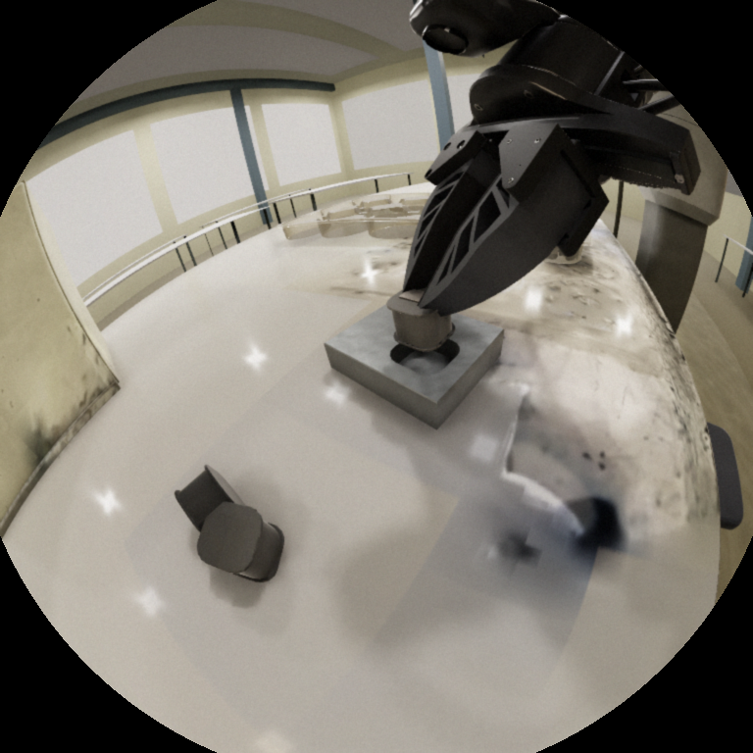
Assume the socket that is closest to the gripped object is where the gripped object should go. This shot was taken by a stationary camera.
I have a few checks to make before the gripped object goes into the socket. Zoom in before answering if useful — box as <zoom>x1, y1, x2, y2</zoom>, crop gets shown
<zoom>360, 260, 500, 400</zoom>
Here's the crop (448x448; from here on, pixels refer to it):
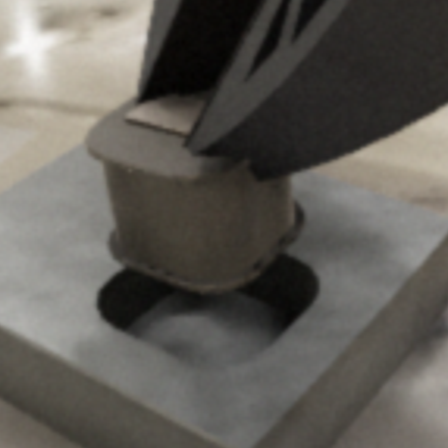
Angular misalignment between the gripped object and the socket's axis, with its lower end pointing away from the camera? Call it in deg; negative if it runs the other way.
2
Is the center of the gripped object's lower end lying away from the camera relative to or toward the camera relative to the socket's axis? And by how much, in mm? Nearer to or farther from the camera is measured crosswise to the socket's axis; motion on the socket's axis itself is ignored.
away, 1.5 mm
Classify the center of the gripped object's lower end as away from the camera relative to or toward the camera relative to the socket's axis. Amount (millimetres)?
away, 1.5 mm
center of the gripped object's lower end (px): (207, 232)
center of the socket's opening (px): (208, 290)
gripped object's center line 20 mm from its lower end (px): (190, 120)
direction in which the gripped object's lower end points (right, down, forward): [0.22, 0.71, 0.67]
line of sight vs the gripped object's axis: 55 degrees
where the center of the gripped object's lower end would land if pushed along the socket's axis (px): (210, 285)
